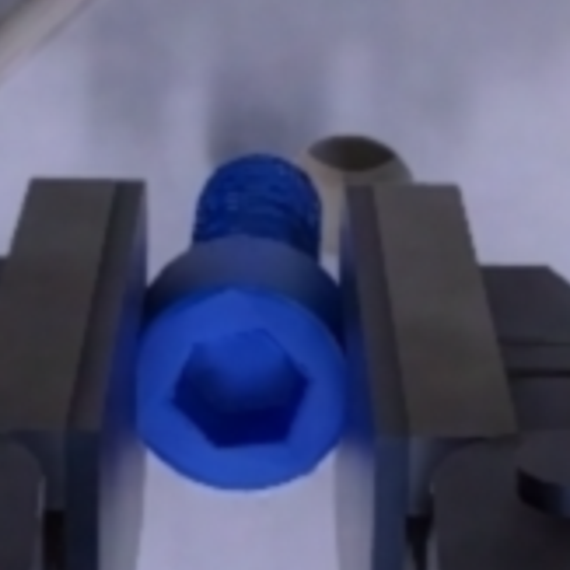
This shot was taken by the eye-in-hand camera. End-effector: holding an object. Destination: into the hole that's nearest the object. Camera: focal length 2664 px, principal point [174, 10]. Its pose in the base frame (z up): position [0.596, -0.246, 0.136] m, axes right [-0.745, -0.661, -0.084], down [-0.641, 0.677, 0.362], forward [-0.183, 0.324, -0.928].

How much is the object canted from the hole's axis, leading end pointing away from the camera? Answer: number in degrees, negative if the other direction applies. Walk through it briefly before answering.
If it were straight, the object would be seen about 26° from end-on
It's seen about 22° from end-on
Its back end leans 26 - 22 = 4° towards the camera, so its leading end points away from the camera
=> 4

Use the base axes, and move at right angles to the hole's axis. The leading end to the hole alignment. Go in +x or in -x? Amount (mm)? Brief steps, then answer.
Move right ≈ 5.9 mm, along [-0.79, -0.61, 0.00]
Move away from the camera ≈ 0.6 mm, along [-0.61, 0.79, 0.00]
x: 5.9 × -0.79 + 0.6 × -0.61 = -5.0 mm
=> 5.0 mm -x

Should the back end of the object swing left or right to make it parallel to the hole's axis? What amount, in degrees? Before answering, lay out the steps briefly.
Leading end at [259, 210]
20 mm back along its center line: [244, 333]
If it were straight, that would be at [241, 355]
The difference has a component of 1.1 px right
At about 16.81 px/mm, that's 1.1 / 16.81 = 0.1 mm
Its back end leans asin(0.1 / 20) = 0° that way
=> 0°

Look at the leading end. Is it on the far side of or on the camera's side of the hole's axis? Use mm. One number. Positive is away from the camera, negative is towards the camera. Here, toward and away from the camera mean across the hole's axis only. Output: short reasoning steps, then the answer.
Leading end at [259, 210], hole at [348, 197]
Gap along the axis ≈ 4.6 mm
Pushed straight in, it lands at [263, 181]
Its miss has a component of 8.3 px towards the camera
Scale that way ≈ 13.3 px/mm
Offset = 8.3 / 13.3 = 0.6 mm
=> -0.6

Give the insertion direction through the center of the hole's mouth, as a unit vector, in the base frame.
[0.00, 0.00, -1.00]

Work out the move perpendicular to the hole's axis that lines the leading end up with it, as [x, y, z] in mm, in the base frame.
[-5.0, -3.1, 0.0]

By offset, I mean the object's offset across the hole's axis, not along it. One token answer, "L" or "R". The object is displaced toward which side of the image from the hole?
L

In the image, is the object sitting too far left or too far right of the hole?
Left

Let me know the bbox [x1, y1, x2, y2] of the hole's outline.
[283, 137, 414, 256]

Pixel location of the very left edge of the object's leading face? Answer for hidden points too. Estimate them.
[196, 204]

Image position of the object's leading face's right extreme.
[322, 216]

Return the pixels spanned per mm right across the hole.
14.7

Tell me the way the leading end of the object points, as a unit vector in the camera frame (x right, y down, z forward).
[0.08, -0.29, 0.95]

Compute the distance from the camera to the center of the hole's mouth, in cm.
18.2 cm
